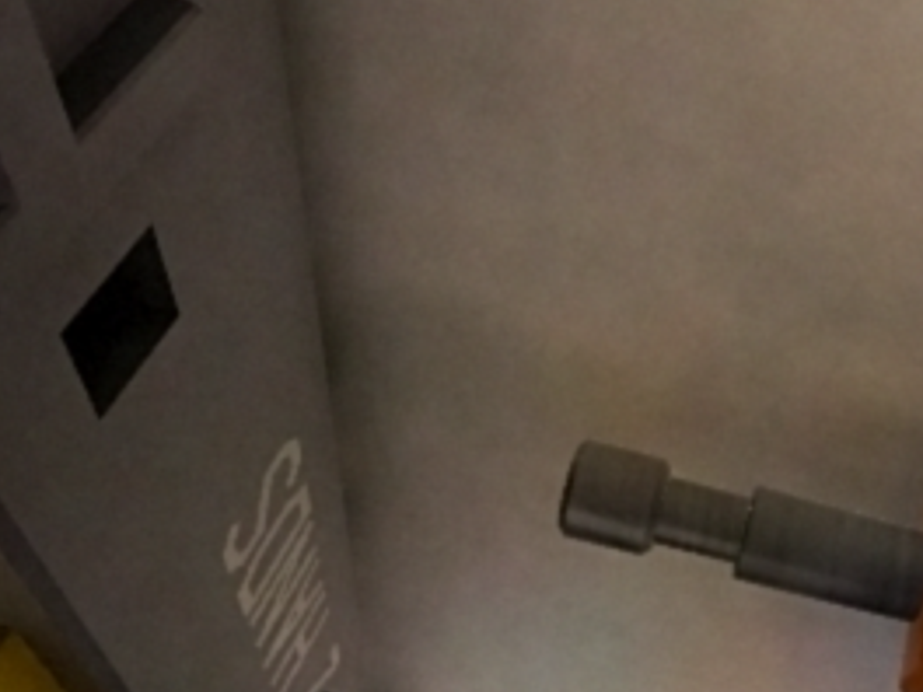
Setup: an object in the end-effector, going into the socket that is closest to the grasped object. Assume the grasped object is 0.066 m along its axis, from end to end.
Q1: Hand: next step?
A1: Swing the object's tail end 6 degrees toward the bottom of the picture and 2 degrees away from the viewer, pivoting on its leading end. Shift the object 0.7 cm toward the viewer. Then guide it straight in.
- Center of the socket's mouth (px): x=124, y=323
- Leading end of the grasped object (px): x=570, y=485
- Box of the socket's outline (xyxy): [59, 221, 178, 421]
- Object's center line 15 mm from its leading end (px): x=765, y=536
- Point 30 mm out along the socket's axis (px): x=614, y=500
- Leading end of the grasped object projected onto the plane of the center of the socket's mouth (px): x=171, y=341
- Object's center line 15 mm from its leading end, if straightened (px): x=759, y=553
